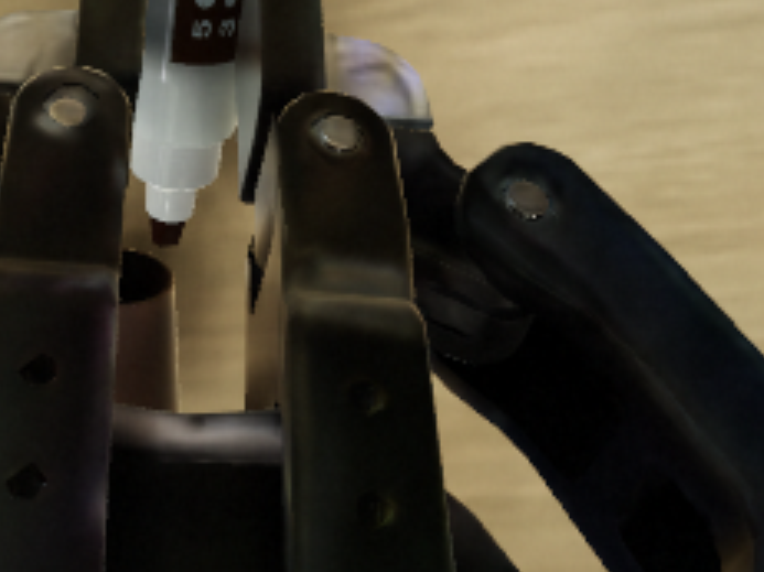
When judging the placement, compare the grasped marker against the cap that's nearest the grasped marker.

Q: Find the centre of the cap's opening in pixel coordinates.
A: [120, 275]
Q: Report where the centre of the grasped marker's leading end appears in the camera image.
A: [167, 248]
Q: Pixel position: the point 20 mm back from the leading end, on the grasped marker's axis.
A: [180, 123]
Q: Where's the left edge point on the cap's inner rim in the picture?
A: [72, 273]
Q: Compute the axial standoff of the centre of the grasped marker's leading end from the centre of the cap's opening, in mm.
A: 5 mm
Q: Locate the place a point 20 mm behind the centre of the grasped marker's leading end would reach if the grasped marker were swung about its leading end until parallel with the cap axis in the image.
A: [172, 120]
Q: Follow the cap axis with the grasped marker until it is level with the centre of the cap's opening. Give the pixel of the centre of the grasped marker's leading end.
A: [165, 278]
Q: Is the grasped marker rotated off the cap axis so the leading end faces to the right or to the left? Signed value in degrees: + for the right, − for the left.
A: -3.2
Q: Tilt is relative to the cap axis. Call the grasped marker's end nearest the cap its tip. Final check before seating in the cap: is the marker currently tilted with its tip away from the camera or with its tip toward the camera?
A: It is tilted with its tip 2.5° away from the camera.
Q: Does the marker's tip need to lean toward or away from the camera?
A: It needs to lean toward the camera.
